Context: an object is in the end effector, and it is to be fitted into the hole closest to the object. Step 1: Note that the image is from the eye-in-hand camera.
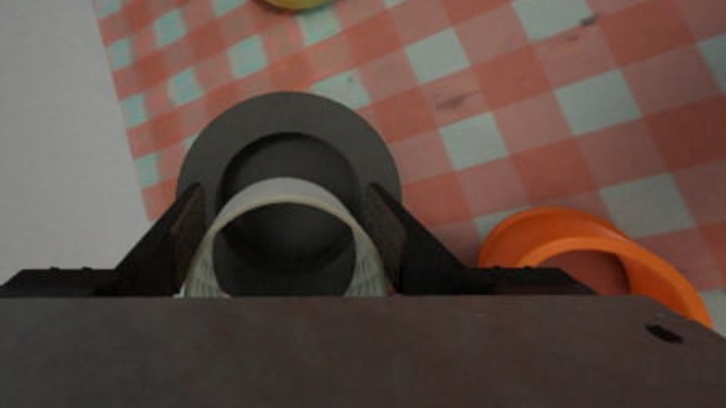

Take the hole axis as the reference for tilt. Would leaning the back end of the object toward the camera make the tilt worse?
Yes
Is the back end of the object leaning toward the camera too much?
Yes
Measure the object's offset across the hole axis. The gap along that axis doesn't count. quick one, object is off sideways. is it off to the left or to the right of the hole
to the left
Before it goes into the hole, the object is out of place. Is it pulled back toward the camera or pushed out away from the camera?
Pushed out
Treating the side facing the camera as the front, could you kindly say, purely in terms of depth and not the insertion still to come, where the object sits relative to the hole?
Behind it
